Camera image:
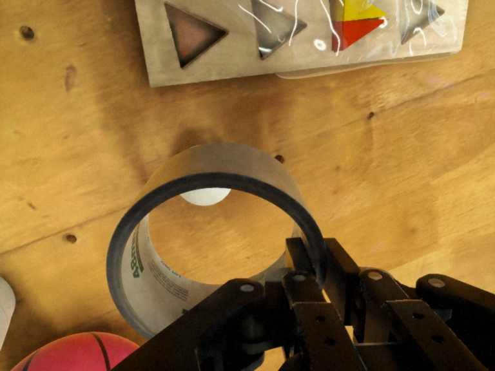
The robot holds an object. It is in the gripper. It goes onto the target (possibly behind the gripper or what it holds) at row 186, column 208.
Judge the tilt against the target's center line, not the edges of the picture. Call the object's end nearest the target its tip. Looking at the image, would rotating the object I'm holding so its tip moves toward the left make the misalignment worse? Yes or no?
No
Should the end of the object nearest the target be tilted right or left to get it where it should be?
left
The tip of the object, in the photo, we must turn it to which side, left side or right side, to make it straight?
left
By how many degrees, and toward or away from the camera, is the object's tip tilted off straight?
6 degrees, away from the camera.
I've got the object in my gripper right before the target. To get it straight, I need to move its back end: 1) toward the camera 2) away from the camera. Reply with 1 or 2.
2
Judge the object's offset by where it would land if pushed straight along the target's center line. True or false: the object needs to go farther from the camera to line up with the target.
False
